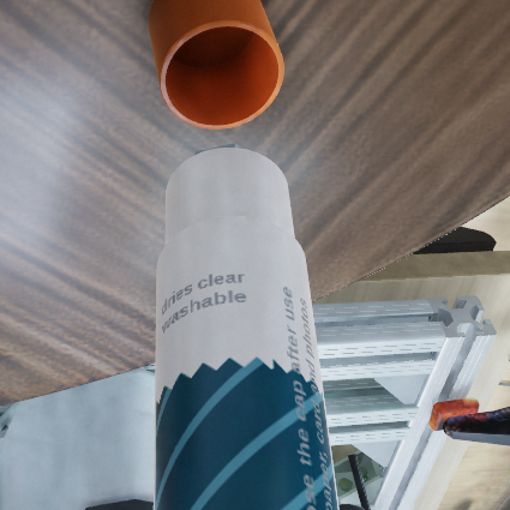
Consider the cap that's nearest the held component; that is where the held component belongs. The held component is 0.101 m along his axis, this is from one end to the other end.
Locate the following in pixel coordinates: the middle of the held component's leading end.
(226, 182)
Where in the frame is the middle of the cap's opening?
(222, 78)
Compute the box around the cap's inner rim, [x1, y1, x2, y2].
[165, 26, 278, 125]
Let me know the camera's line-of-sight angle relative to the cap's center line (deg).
35
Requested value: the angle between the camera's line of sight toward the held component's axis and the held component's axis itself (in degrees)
41
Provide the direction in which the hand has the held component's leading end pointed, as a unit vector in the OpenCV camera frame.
[-0.05, -0.76, 0.64]
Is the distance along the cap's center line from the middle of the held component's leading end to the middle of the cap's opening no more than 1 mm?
No
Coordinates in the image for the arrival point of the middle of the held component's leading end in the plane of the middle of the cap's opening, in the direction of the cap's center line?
(204, 100)
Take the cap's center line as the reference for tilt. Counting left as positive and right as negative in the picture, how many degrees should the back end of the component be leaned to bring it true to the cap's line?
-8°
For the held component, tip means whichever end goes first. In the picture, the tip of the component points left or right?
right
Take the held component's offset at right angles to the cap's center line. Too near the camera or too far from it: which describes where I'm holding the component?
Too far from it.
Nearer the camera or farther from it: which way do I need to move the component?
Nearer the camera.
